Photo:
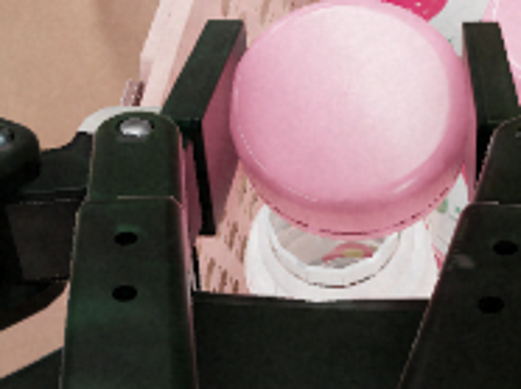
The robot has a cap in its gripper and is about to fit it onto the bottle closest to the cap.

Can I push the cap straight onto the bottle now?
Not yet. Move the cap 6.4 mm left and 9.8 mm away from the camera. Then push it straight on.
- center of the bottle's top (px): [331, 209]
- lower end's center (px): [353, 133]
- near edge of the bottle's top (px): [340, 274]
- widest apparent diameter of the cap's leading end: 228 px
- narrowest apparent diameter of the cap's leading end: 203 px
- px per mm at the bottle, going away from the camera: 3.7
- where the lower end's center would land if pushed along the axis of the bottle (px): [362, 242]
